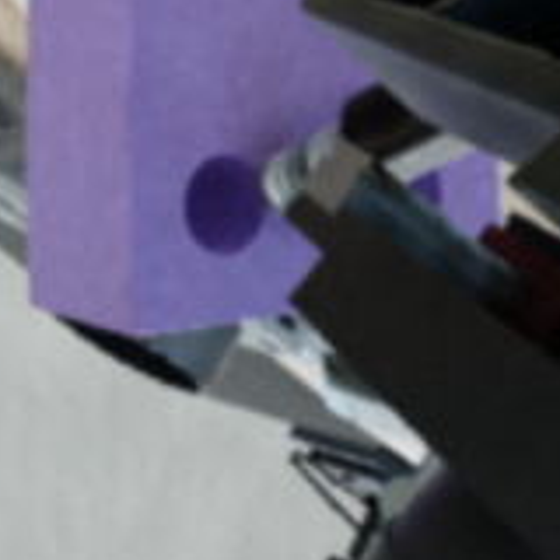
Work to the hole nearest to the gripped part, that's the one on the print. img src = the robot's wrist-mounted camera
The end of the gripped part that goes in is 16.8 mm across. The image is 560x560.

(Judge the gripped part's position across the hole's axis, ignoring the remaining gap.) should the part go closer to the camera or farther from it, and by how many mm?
closer to the camera, 10 mm
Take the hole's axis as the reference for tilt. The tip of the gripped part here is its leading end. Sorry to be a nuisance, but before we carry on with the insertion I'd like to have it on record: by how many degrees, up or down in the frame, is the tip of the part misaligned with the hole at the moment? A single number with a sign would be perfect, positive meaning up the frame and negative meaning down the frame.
-22.4°
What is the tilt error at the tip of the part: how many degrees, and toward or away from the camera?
4.3° toward the camera
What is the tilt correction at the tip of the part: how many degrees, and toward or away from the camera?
4.3° away from the camera
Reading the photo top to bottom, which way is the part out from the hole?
Toward the top
